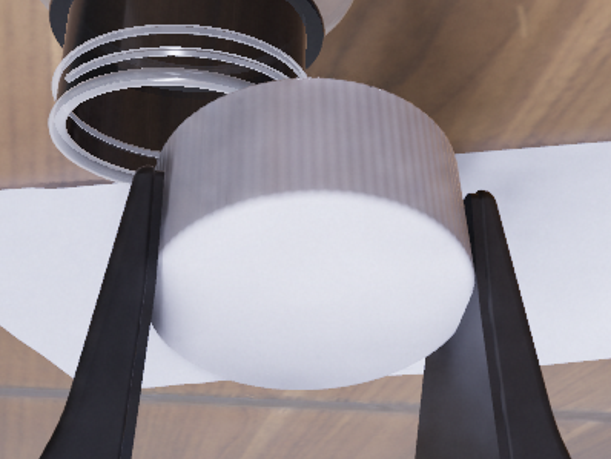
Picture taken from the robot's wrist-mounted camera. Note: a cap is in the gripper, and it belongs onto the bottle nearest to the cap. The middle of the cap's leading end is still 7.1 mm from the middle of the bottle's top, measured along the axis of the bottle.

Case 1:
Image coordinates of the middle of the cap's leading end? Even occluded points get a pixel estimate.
(301, 179)
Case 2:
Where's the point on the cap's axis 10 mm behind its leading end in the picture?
(304, 243)
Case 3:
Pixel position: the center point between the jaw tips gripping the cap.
(323, 200)
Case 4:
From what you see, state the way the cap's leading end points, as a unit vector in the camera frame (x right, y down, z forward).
[-0.08, -0.71, 0.70]
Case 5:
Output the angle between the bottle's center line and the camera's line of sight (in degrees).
63.2
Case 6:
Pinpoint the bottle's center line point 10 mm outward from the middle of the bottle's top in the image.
(174, 215)
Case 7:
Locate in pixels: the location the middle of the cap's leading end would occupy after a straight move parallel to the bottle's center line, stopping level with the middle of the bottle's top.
(303, 128)
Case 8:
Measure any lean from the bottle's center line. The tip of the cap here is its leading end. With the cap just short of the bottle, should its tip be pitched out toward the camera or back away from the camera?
Out toward the camera
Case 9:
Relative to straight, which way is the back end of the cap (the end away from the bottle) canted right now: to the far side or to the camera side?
Camera side
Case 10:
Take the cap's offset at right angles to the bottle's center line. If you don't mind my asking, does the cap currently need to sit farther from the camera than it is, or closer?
farther
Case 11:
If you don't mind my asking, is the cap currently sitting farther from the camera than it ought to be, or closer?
closer
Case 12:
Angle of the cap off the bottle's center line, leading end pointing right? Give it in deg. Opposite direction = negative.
-1.4
